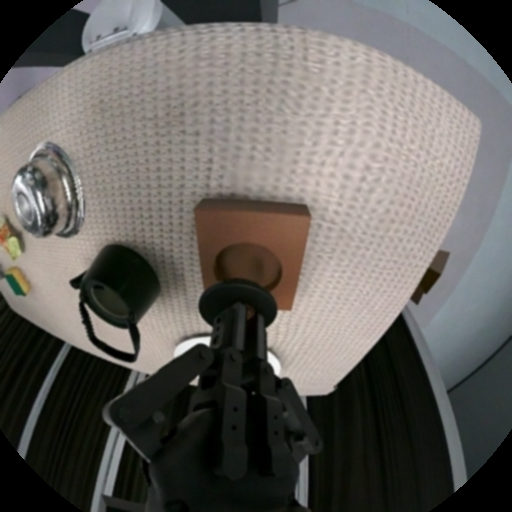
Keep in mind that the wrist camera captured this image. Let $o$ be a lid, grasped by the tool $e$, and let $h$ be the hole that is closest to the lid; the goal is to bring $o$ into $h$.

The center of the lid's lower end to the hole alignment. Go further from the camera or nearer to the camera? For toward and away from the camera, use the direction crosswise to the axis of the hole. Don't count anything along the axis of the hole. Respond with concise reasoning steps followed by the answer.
Leading end at [238, 300], hole at [247, 272]
Gap along the axis ≈ 29.0 mm
Pushed straight in, it lands at [242, 277]
Its miss has a component of 5.3 px further from the camera
Scale that way ≈ 0.87 px/mm
Offset = 5.3 / 0.87 = 6.1 mm
So: nearer
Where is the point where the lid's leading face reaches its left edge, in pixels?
[208, 296]
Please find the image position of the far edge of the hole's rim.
[243, 296]
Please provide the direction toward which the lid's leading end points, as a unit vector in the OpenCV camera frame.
[0.00, -0.57, 0.82]
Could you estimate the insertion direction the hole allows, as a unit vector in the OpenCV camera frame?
[0.06, -0.57, 0.82]
